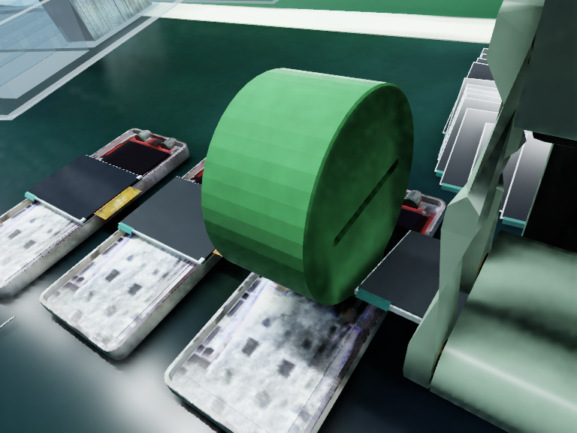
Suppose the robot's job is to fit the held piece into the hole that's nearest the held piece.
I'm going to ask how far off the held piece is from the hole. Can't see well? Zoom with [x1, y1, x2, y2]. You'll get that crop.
[250, 133, 550, 433]
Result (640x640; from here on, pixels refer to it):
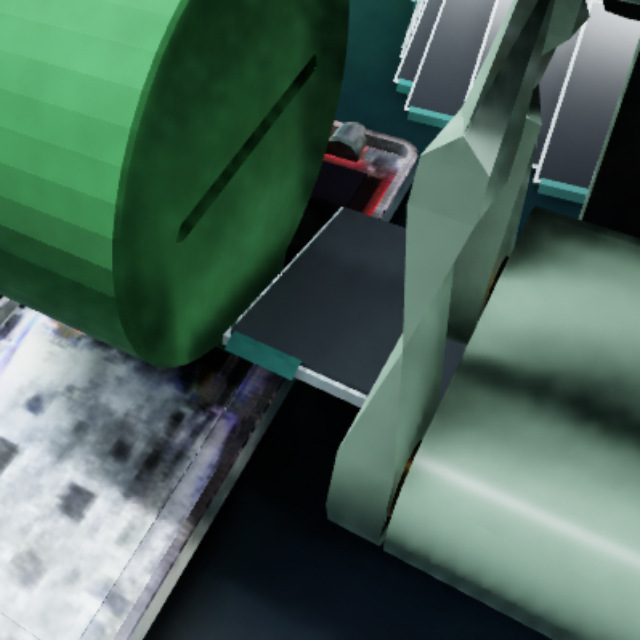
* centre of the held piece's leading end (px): x=283, y=269
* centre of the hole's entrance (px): x=252, y=142
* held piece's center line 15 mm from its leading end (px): x=371, y=304
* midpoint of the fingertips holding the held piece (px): x=602, y=402
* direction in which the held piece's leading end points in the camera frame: [-0.80, -0.30, 0.51]
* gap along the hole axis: 6 mm
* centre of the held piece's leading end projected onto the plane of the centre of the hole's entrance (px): x=250, y=257
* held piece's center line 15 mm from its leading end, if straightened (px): x=371, y=302

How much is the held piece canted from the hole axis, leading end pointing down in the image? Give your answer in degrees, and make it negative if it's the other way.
-1

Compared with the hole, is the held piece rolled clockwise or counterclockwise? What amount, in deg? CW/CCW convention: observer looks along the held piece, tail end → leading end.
clockwise, 14°

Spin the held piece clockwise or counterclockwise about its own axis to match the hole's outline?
counterclockwise

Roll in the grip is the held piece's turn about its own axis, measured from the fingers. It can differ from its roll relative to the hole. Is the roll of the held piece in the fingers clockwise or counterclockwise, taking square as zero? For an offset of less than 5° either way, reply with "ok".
clockwise

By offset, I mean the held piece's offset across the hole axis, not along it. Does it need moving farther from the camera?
No.

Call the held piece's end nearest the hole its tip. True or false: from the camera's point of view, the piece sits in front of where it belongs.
False
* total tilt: 1°
